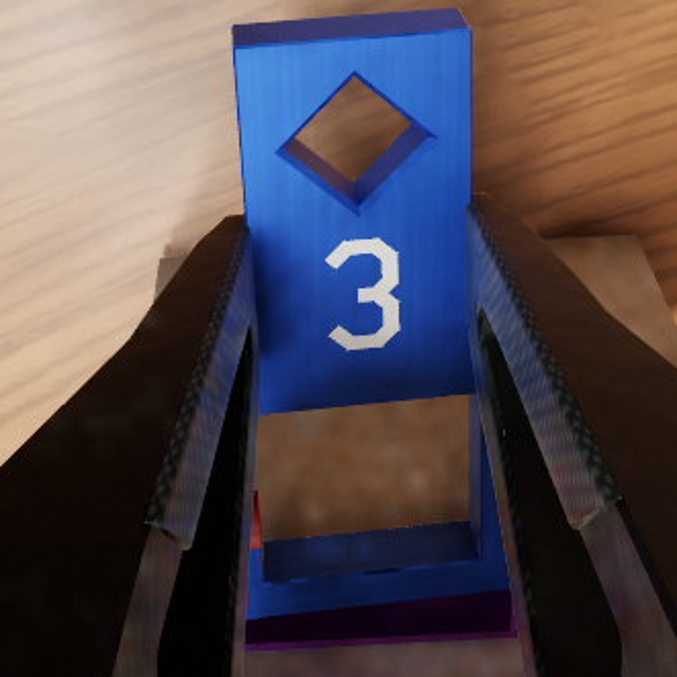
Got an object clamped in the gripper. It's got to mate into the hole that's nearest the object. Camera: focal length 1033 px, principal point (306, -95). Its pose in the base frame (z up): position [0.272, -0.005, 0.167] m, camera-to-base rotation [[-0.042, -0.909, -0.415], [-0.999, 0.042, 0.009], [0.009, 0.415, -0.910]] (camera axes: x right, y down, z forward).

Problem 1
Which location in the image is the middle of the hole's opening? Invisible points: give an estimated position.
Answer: (369, 608)
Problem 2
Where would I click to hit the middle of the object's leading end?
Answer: (371, 583)
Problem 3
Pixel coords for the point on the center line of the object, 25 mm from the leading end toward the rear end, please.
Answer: (365, 441)
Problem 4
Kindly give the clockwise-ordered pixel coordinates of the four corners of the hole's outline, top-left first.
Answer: (222, 588), (512, 573), (524, 630), (219, 645)
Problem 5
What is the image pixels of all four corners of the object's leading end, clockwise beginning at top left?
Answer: (223, 577), (509, 545), (522, 589), (223, 623)
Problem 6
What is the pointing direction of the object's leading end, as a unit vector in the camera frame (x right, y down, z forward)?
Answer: [0.05, 0.96, 0.29]
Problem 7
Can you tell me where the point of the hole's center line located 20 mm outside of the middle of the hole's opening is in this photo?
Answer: (367, 516)
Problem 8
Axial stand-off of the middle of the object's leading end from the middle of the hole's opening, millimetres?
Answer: 4.9 mm
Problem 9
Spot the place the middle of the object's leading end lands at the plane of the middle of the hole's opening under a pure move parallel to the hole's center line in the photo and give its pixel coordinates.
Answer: (371, 604)
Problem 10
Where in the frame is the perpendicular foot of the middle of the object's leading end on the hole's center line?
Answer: (369, 586)
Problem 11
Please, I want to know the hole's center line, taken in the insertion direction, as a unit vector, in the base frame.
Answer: [-1.00, 0.00, 0.00]
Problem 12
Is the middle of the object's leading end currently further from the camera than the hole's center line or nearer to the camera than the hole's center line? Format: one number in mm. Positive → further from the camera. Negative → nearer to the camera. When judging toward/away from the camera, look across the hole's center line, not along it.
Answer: 0.5
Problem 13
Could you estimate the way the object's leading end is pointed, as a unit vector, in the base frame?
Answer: [-0.99, 0.00, 0.14]
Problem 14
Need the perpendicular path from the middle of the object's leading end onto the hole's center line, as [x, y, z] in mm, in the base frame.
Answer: [0.0, 0.3, 0.5]
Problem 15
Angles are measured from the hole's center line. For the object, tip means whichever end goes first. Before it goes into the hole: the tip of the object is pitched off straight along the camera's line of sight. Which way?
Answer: Toward the lens
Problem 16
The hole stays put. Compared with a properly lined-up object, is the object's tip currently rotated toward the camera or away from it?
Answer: The tip is rotated 7.9° toward the camera.
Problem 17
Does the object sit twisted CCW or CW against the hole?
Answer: It sits twisted 3.7° CCW.
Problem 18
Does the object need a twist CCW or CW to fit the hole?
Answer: It needs a 3.7° twist CW.
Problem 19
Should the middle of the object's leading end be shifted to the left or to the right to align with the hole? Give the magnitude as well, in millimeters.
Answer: 0.3 mm left
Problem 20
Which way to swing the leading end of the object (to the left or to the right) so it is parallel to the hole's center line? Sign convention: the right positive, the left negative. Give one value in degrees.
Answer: -0.5
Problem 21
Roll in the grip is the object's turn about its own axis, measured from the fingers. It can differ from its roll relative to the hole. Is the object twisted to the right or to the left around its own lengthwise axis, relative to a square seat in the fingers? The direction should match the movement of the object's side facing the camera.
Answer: Right
